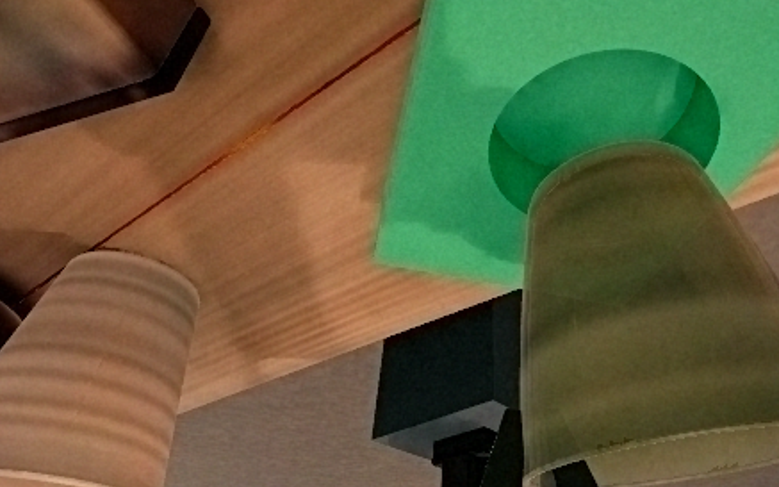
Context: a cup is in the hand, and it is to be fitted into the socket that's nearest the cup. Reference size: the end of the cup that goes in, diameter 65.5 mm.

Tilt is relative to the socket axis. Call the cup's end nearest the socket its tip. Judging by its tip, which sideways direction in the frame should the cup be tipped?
Right
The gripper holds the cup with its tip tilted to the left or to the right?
The tip is tilted to the left.
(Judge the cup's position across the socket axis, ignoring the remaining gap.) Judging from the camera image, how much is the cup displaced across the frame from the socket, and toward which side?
1 mm toward the right
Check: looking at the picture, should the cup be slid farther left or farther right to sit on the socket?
Farther left
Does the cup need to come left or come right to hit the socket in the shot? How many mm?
Left, 1 mm
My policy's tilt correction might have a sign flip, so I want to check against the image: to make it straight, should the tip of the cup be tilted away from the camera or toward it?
The tip should be tilted away from the camera.
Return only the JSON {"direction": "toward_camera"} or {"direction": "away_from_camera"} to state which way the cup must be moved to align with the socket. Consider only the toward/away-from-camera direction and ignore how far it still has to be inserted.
{"direction": "toward_camera"}
